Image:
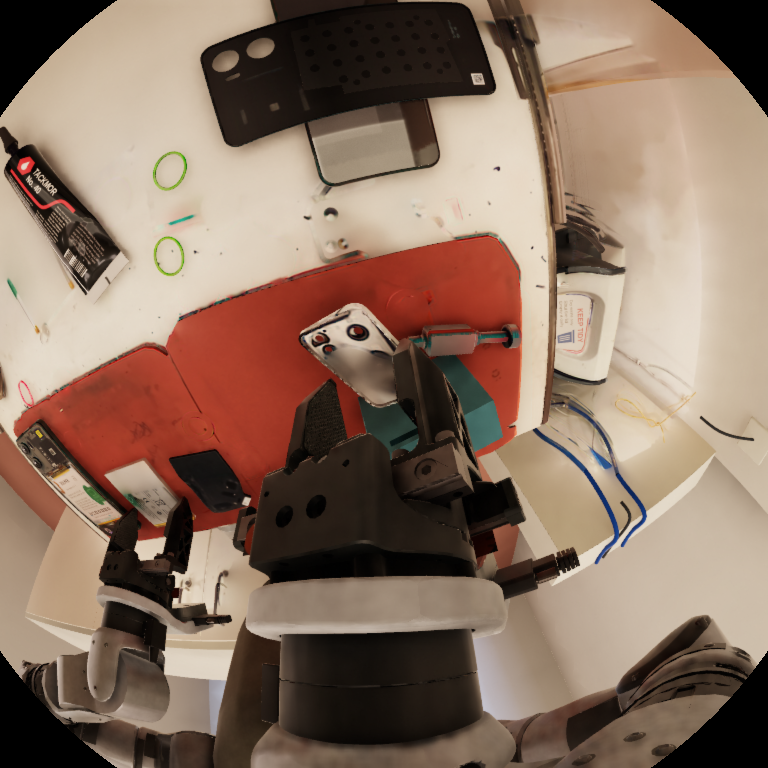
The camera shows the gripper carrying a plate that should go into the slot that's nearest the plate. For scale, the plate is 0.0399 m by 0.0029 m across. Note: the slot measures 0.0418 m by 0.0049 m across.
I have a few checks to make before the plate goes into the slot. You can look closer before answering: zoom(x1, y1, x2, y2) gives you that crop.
zoom(290, 240, 540, 490)
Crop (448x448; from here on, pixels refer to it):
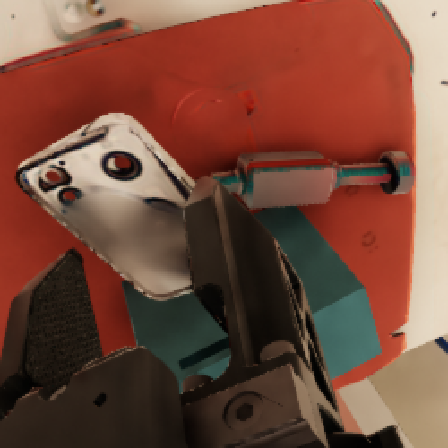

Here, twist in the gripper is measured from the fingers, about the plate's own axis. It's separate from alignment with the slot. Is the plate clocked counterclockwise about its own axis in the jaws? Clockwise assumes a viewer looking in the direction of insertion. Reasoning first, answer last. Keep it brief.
Across its leading end, its midline runs from (160, 299) to (259, 266)
Square in the fingers, that would run from (159, 311) to (258, 253)
So it's rolled about 15° clockwise
=> No

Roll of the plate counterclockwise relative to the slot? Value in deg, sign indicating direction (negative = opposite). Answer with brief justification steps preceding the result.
Across its leading end, its midline runs from (160, 299) to (259, 266)
Matched to the slot, that would run from (161, 319) to (255, 246)
So it's rolled about 26° clockwise
=> -26

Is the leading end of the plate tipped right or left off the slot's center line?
Right

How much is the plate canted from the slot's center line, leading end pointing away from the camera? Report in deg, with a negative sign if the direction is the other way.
3

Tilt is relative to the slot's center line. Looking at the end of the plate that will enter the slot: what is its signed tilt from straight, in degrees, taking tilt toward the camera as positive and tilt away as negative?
-3°

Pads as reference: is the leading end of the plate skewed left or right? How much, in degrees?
Right, 6°

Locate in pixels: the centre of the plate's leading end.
(207, 283)

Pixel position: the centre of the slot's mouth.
(237, 337)

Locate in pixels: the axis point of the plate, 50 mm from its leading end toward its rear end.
(95, 174)

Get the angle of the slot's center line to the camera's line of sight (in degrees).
46°

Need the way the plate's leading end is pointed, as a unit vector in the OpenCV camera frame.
[0.60, 0.57, 0.57]

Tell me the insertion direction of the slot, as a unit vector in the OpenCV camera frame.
[0.41, 0.73, 0.55]

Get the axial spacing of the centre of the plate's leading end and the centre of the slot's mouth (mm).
24.9 mm

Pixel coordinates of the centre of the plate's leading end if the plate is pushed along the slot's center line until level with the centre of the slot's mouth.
(235, 337)

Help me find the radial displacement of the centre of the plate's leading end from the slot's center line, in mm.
0.5 mm
